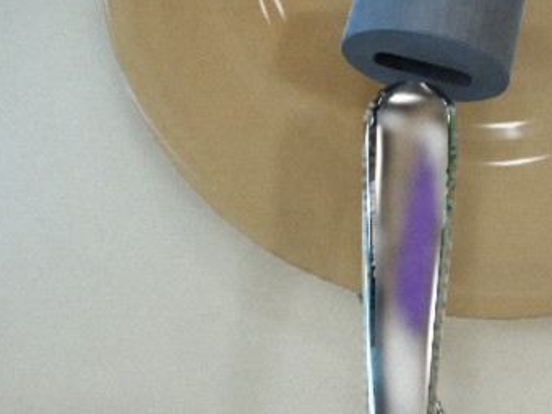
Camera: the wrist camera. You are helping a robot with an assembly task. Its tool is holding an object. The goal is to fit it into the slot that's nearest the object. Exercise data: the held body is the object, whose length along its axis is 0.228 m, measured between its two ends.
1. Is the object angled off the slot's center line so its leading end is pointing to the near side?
yes
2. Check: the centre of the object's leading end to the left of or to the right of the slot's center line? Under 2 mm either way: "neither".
neither
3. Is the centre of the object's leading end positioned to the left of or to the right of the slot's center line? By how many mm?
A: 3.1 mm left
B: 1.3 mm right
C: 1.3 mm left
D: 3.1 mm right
C
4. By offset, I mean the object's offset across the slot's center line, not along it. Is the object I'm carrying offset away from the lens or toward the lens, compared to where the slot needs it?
It's offset toward the lens.
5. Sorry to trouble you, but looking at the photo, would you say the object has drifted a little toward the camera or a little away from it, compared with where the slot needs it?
toward
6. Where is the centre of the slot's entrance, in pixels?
(423, 69)
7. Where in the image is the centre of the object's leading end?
(413, 84)
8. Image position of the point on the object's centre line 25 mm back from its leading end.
(408, 208)
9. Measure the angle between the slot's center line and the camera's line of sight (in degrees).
69
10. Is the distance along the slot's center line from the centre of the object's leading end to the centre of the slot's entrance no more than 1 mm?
no
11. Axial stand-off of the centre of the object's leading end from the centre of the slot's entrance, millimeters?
6.0 mm
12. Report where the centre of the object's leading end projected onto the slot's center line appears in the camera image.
(417, 94)
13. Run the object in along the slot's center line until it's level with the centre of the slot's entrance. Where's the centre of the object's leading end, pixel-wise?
(419, 58)
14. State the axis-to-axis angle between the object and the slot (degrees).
11
